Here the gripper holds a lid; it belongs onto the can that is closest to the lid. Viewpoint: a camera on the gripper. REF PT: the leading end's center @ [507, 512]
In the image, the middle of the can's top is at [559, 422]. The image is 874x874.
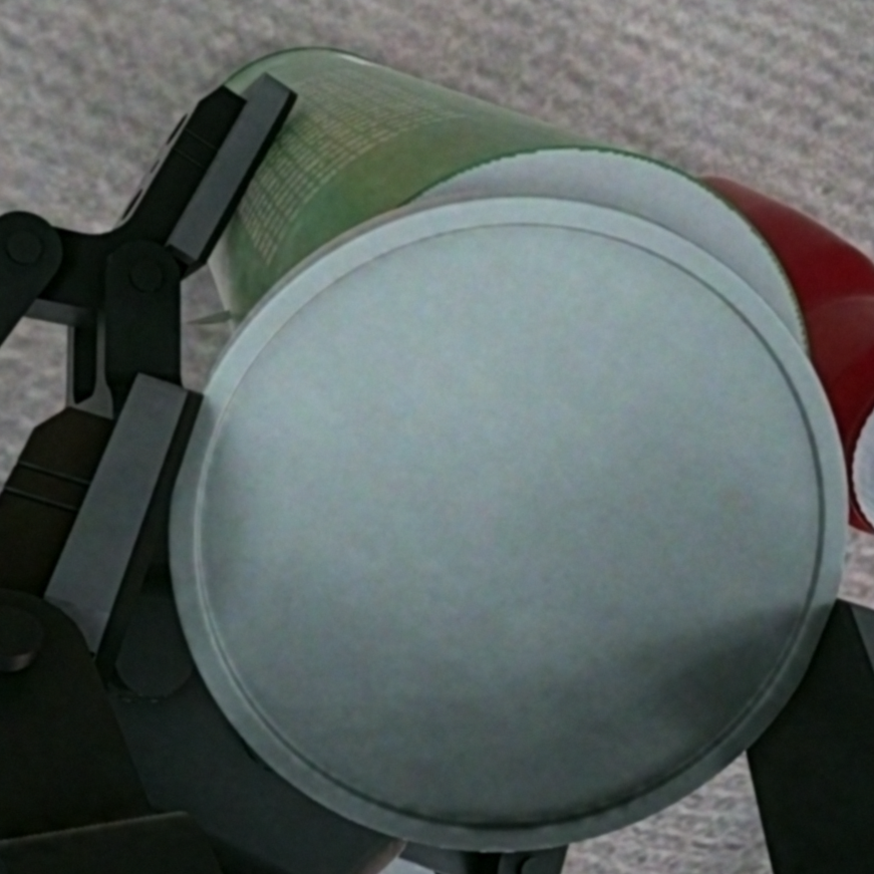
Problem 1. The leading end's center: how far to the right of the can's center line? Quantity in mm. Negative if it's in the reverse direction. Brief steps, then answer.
Leading end at [507, 512], can at [559, 422]
Gap along the axis ≈ 17.2 mm
Pushed straight on, it lands at [467, 458]
Its miss has a component of 92.6 px to the left
Scale that way ≈ 8.17 px/mm
Offset = 92.6 / 8.17 = 11.3 mm
Final answer: -11.3
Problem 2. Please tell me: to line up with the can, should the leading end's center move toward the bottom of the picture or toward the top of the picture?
Up
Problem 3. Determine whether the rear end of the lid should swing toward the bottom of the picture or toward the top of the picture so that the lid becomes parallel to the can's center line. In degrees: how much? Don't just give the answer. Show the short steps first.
Leading end at [507, 512]
10 mm back along its center line: [518, 544]
If it were straight, that would be at [535, 549]
The difference has a component of 6.1 px toward the top of the picture
At about 9.35 px/mm, that's 6.1 / 9.35 = 0.7 mm
Its rear end leans asin(0.7 / 10) = 4° that way, so its leading end points toward the bottom of the picture
Final answer: Down, 4°
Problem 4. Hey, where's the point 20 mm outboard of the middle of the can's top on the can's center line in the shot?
[618, 481]
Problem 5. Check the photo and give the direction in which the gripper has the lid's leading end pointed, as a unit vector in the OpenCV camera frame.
[-0.10, -0.17, 0.98]
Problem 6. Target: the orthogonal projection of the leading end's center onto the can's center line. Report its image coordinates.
[608, 472]
